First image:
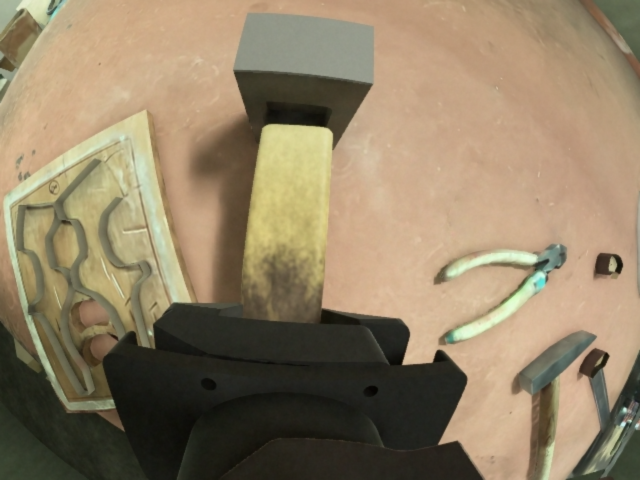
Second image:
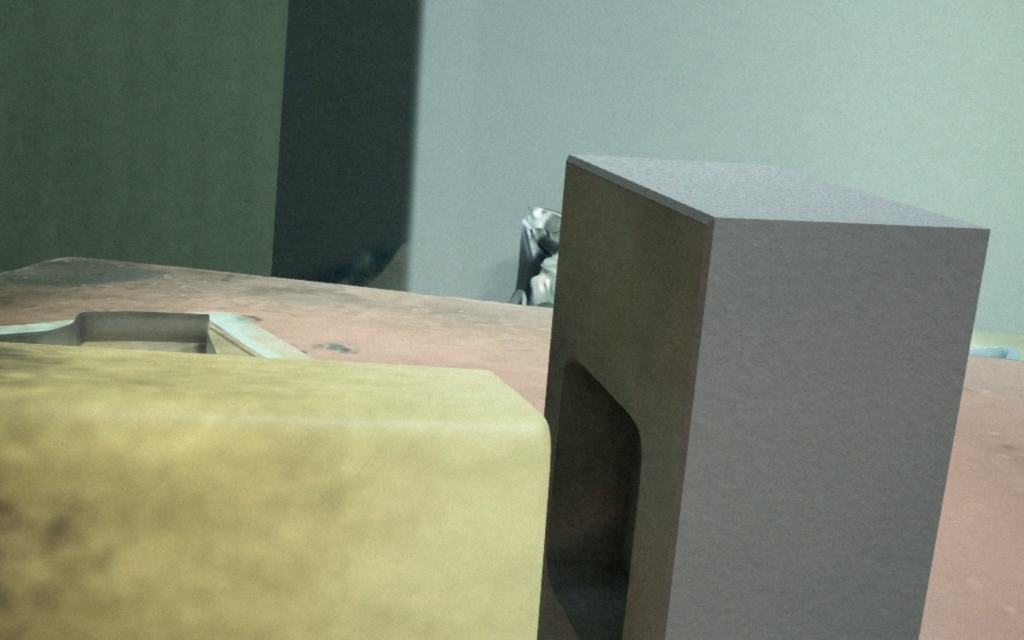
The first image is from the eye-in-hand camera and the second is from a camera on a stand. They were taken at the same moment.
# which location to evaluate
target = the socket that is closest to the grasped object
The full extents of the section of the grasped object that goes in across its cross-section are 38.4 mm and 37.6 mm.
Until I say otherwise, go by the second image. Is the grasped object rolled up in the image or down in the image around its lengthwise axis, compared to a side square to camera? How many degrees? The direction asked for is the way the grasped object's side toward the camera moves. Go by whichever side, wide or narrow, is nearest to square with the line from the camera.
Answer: 16.5° down
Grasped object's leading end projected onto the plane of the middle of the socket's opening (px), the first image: (301, 117)
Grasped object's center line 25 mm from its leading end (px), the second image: (337, 518)
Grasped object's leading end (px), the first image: (299, 136)
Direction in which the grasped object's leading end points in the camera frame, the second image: [0.97, 0.04, 0.23]
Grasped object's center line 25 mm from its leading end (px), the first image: (294, 179)
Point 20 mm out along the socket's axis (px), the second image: (453, 515)
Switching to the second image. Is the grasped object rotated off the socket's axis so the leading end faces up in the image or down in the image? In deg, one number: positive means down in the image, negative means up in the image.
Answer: 1.4
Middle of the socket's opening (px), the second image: (588, 512)
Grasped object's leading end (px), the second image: (516, 519)
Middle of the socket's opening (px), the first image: (295, 117)
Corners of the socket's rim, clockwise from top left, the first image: (259, 100), (333, 107), (324, 132), (264, 127)
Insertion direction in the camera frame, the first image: [0.08, -1.00, -0.02]
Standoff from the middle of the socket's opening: 12 mm
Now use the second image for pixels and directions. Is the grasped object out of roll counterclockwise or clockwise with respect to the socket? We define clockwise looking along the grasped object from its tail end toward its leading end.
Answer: Counterclockwise
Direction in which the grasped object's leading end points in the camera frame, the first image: [0.09, -1.00, 0.00]
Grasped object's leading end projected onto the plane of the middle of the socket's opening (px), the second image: (595, 518)
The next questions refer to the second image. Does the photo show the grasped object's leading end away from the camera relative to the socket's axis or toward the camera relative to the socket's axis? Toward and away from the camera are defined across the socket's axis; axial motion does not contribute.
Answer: Toward
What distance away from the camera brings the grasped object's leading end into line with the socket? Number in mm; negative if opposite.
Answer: 3
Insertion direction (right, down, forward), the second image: [0.97, 0.02, 0.24]
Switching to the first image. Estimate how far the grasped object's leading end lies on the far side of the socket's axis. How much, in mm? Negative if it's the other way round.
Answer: -1
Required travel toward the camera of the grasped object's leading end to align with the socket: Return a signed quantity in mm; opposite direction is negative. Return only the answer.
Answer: -1
